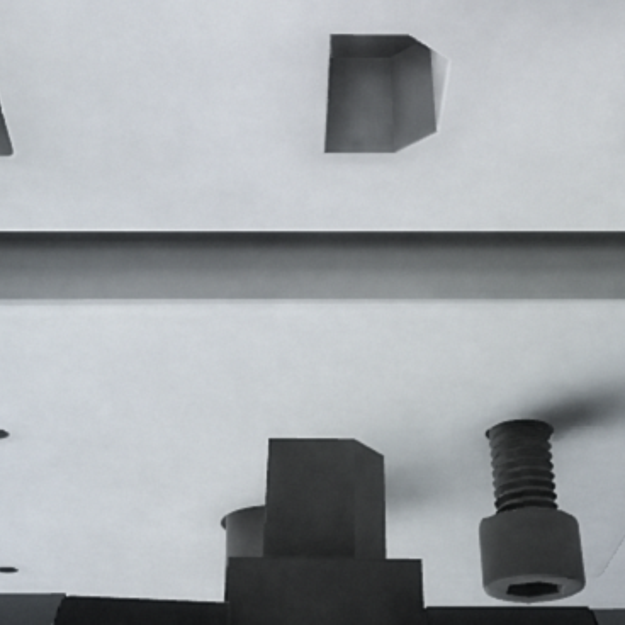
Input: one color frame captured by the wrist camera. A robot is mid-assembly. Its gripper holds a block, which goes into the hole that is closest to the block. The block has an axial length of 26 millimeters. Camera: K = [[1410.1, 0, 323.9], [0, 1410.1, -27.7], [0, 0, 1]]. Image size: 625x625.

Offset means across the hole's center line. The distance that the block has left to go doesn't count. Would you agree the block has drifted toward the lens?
No
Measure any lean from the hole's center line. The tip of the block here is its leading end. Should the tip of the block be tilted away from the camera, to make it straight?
No
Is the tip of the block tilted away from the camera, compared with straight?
Yes
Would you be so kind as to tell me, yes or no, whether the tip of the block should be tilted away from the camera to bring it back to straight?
No
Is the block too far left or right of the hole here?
left
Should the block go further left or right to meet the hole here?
right
